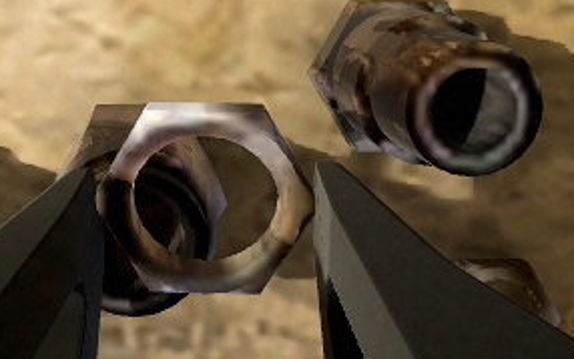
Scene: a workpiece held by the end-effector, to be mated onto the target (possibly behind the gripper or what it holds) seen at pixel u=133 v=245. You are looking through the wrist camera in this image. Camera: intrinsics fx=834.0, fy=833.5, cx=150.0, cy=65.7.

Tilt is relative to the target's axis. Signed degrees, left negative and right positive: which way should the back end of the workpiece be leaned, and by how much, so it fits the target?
+5.8°
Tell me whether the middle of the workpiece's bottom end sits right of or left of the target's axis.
Right
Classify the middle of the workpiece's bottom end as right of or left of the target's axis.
Right
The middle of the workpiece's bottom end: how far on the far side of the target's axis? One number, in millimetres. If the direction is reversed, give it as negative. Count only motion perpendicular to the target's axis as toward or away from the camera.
-8
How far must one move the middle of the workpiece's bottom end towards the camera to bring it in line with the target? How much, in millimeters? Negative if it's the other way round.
-8
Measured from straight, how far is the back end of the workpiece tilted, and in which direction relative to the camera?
7.5°, away from the camera
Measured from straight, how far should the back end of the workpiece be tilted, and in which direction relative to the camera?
7.5°, toward the camera
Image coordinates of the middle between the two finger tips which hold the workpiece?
(205, 204)
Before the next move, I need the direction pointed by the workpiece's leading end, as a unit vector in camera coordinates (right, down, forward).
[0.08, -0.26, 0.96]
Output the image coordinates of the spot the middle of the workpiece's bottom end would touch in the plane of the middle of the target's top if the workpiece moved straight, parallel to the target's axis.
(202, 181)
